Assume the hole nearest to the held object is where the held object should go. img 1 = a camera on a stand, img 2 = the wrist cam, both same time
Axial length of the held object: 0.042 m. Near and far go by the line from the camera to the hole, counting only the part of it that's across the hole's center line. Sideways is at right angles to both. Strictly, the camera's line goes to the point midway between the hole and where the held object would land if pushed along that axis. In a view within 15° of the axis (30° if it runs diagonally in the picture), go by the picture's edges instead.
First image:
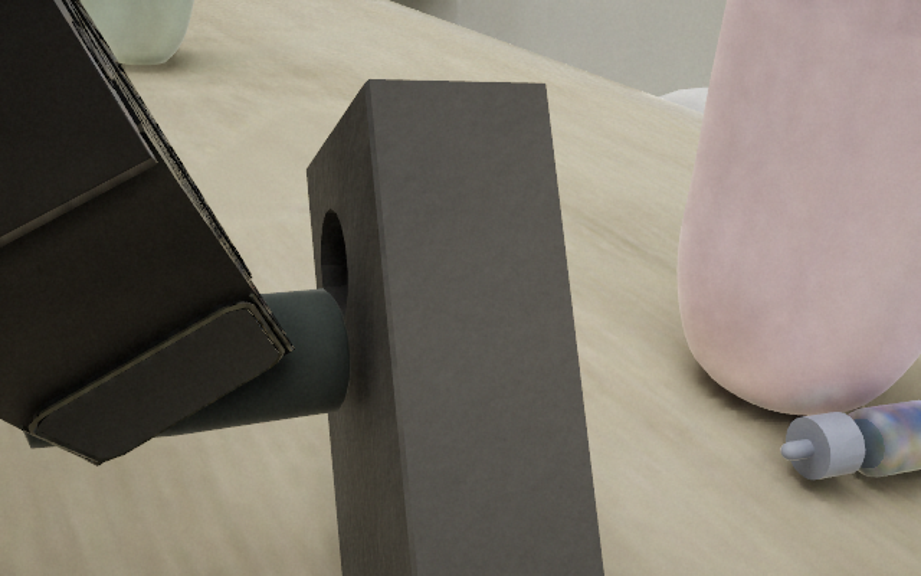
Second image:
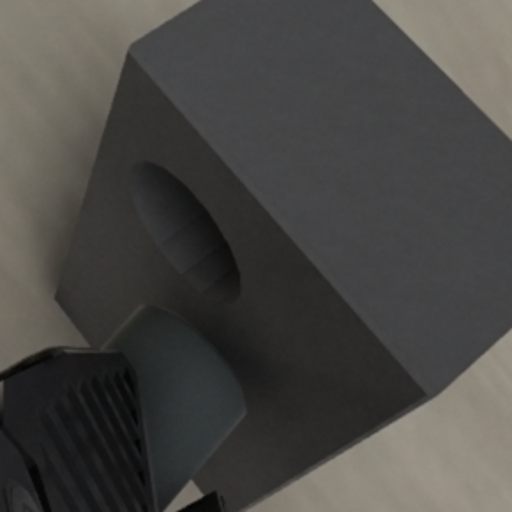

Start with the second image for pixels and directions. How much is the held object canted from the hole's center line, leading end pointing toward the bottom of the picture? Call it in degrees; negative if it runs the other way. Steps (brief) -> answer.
Leading end at (195, 356)
10 mm back along its center line: (138, 413)
If it were straight, that would be at (133, 405)
The difference has a component of 9.8 px toward the bottom of the picture
At about 8.65 px/mm, that's 9.8 / 8.65 = 1.1 mm
Its back end leans asin(1.1 / 10) = 6° that way, so its leading end points toward the top of the picture
Answer: -6

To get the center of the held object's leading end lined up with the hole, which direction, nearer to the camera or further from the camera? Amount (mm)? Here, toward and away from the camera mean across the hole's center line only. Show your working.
The second image: leading end at (195, 356), hole at (182, 232)
The first image: leading end at (332, 349), hole at (333, 267)
Let g be the gap along the axis, d the offset away from the second image's camera, and s the offset downward in the second image
s ≈ 12.4 mm
In the second image it looks 7.8 mm out along the axis: 0.93 g + 0.37 d - 0.02 s = 7.8
In the first image it looks 12.1 mm across the axis (down is positive): 1.0 d - 0.02 s = 12.1
Solving: g = 3.7 mm, d = 12.3 mm
Answer: nearer, 12.3 mm
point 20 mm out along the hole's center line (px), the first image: (206, 274)
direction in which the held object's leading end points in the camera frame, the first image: [0.89, -0.08, 0.46]
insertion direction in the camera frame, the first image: [0.93, -0.06, 0.35]
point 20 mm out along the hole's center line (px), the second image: (47, 331)
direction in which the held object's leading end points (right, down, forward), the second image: [0.72, -0.58, 0.39]
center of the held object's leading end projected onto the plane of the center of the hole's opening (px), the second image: (216, 339)
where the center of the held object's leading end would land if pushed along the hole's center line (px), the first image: (356, 347)

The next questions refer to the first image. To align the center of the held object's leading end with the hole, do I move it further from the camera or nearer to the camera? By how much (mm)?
further, 12.0 mm

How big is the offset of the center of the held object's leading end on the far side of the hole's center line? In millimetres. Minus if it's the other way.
-12.0
